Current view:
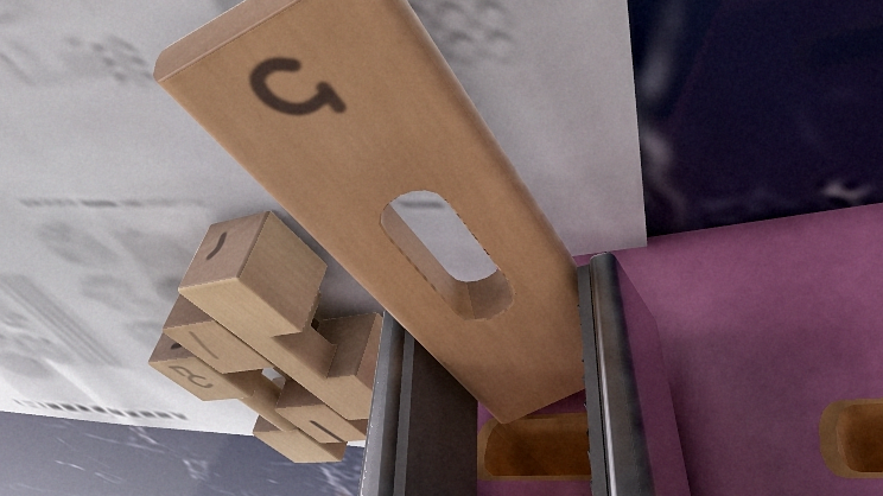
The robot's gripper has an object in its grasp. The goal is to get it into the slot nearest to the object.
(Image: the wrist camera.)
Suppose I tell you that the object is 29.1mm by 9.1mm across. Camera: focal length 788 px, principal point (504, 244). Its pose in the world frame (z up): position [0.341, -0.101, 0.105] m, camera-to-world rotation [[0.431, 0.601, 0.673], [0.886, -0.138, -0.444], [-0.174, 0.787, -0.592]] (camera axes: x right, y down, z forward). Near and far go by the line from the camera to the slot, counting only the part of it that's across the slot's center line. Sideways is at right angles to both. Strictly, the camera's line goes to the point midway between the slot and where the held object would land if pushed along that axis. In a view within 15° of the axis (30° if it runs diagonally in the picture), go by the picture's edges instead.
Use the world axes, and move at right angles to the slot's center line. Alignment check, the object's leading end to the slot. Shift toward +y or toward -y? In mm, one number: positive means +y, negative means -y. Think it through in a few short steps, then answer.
Move to the right ≈ -8.0 mm, along [0.00, 0.73, -0.68]
Move further from the camera ≈ -9.9 mm, along [0.00, -0.68, -0.73]
y: -8.0 × 0.73 + -9.9 × -0.68 = 0.9 mm
Answer: 0.9
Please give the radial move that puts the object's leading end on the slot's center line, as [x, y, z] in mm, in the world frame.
[0.0, 1.0, 12.7]
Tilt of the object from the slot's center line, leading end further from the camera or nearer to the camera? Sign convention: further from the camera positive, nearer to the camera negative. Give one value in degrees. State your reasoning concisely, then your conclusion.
Leading end at (560, 379)
50 mm back along its center line: (432, 221)
If it were straight, that would be at (432, 216)
The difference has a component of 3.9 px nearer to the camera
At about 4.13 px/mm, that's 3.9 / 4.13 = 0.9 mm
Its back end leans asin(0.9 / 50) = 1° that way, so its leading end points further from the camera
Answer: 1
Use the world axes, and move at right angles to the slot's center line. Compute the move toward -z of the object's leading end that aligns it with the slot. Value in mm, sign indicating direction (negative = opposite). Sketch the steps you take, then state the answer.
Move to the right ≈ -8.0 mm, along [0.00, 0.73, -0.68]
Move further from the camera ≈ -9.9 mm, along [0.00, -0.68, -0.73]
z: -8.0 × -0.68 + -9.9 × -0.73 = 12.7 mm
Answer: -12.7
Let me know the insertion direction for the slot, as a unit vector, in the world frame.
[1.00, 0.00, 0.00]
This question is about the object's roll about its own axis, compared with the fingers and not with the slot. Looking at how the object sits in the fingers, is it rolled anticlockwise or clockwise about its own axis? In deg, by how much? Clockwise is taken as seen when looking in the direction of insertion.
Anticlockwise, 15°
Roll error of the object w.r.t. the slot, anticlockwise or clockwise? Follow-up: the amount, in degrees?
Anticlockwise, 23°
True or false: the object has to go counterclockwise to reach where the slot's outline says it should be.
False.
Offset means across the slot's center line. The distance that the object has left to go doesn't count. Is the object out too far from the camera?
Yes
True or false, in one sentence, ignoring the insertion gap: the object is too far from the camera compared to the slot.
True, it is too far from the camera.
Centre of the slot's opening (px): (560, 445)
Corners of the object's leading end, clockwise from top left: (489, 390), (622, 329), (637, 367), (498, 429)
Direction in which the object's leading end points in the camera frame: [0.43, 0.59, 0.69]
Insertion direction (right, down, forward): [0.43, 0.60, 0.67]
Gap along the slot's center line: 2.1 mm
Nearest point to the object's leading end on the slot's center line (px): (556, 441)
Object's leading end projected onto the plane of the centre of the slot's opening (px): (564, 384)
